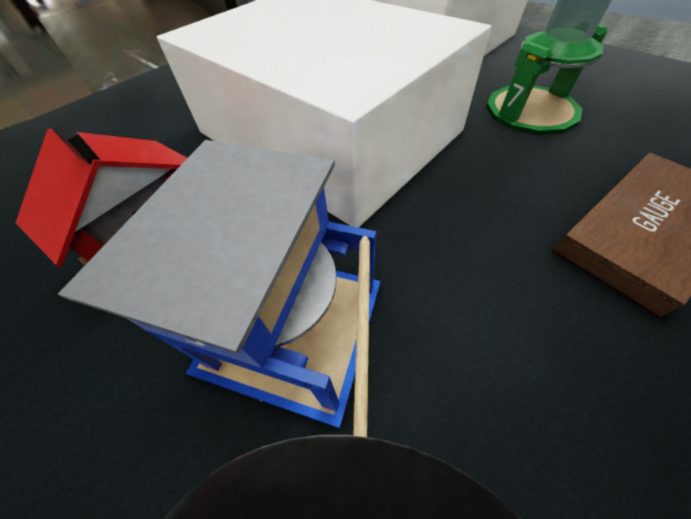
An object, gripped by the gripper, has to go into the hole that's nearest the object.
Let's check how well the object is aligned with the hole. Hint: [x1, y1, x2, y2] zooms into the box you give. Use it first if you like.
[330, 180, 430, 280]
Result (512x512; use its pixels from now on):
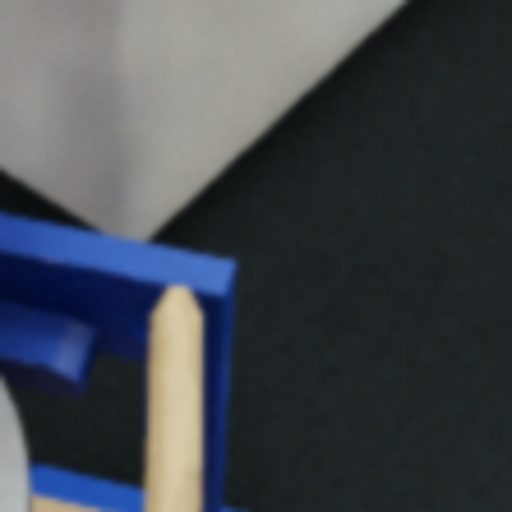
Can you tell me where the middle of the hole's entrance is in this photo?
(160, 326)
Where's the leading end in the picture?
(177, 289)
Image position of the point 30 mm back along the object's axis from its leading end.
(173, 464)
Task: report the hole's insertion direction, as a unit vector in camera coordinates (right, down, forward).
[0.29, -0.80, 0.52]
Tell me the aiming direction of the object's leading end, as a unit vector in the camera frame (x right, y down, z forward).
[0.05, -0.89, 0.45]
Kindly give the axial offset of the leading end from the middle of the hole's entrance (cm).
0.52 cm
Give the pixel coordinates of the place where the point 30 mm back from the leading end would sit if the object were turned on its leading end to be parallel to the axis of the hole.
(124, 446)
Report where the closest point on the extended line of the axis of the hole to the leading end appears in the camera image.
(152, 350)
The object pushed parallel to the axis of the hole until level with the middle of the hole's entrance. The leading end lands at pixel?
(186, 264)
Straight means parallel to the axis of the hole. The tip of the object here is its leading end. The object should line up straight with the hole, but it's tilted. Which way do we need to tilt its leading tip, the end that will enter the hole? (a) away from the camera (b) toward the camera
a
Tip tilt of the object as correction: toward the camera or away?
As correction, the tip should be tilted 4° away from the camera.
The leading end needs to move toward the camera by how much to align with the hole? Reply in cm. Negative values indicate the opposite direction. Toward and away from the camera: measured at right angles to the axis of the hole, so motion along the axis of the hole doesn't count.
-1.80
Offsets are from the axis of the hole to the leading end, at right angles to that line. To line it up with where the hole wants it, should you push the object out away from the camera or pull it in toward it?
Push out
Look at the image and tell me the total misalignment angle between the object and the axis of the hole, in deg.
16°
